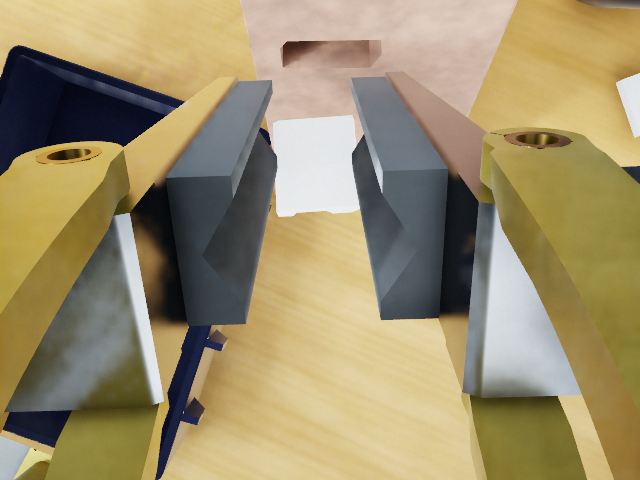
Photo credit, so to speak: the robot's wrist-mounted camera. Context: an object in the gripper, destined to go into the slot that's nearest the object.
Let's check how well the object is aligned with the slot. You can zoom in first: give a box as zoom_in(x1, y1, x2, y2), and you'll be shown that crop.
zoom_in(200, 0, 500, 300)
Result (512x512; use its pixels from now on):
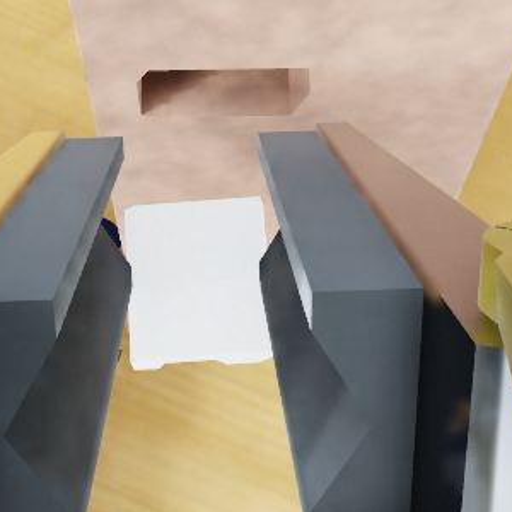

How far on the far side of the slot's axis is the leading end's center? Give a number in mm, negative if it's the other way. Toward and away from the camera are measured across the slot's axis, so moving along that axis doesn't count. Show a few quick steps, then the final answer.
Leading end at (194, 210), slot at (224, 93)
Gap along the axis ≈ 15.2 mm
Pushed straight in, it lands at (194, 118)
Its miss has a component of 24.0 px farther from the camera
Scale that way ≈ 4.22 px/mm
Offset = 24.0 / 4.22 = 5.7 mm
Final answer: 5.7

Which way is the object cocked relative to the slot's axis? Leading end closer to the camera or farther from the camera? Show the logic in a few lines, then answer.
If it were straight, the object would be seen about 60° from end-on
It's seen about 67° from end-on
Its rear end leans 67 - 60 = 7° farther from the camera, so its leading end points closer to the camera
Final answer: Closer

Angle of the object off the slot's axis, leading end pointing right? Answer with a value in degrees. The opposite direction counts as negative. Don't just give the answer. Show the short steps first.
Leading end at (194, 210)
20 mm back along its center line: (202, 346)
If it were straight, that would be at (193, 341)
The difference has a component of 7.8 px right
At about 7.34 px/mm, that's 7.8 / 7.34 = 1.1 mm
Its rear end leans asin(1.1 / 20) = 3° that way, so its leading end points left
Final answer: -3

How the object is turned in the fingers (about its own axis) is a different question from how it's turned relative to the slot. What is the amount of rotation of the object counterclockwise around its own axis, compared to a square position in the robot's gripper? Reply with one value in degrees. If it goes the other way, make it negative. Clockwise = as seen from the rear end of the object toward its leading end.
2

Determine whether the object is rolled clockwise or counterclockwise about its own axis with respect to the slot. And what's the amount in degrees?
2° counterclockwise

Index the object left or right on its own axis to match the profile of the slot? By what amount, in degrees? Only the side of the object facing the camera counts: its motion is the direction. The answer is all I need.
2° right

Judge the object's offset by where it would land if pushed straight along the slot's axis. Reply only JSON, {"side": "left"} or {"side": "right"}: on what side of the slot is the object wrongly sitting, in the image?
{"side": "left"}

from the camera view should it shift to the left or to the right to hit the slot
to the right
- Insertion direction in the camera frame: [0.00, -0.95, 0.31]
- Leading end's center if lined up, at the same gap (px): (224, 188)
